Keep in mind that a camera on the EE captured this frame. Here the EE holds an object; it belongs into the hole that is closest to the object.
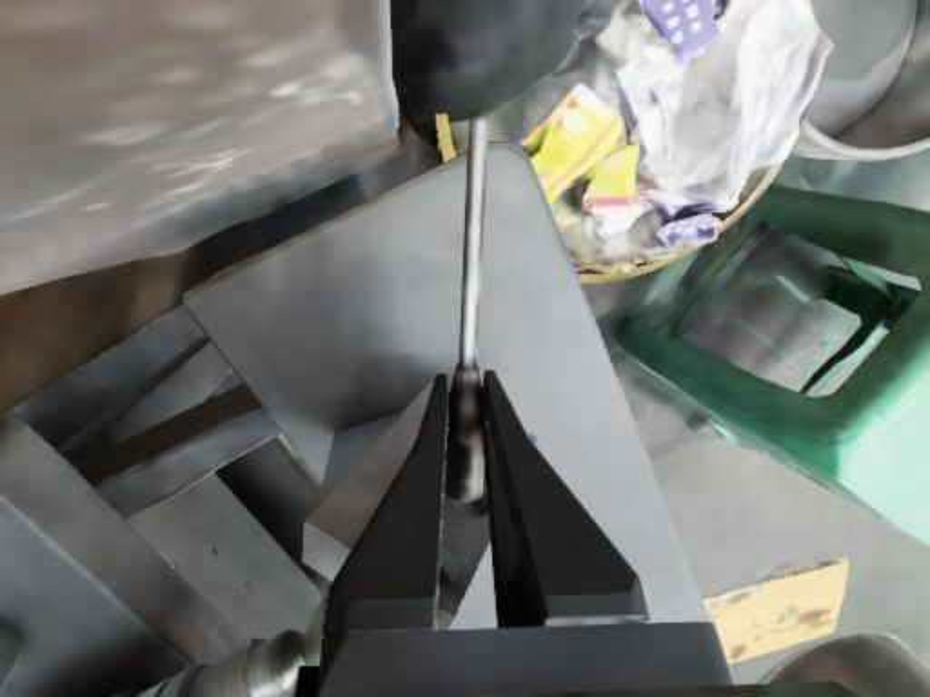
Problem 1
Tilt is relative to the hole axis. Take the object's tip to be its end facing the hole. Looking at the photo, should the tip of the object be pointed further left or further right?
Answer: It should be pointed further left.
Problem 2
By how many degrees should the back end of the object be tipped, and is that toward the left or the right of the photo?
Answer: 16°, toward the right.
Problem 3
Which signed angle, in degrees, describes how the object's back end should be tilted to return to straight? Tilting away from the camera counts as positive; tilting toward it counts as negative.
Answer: -17°
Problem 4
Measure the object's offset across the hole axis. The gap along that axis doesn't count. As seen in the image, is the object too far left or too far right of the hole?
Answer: Too far left
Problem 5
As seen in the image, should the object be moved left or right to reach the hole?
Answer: Right
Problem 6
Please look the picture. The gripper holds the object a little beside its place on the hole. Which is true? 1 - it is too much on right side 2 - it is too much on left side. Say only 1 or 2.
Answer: 2
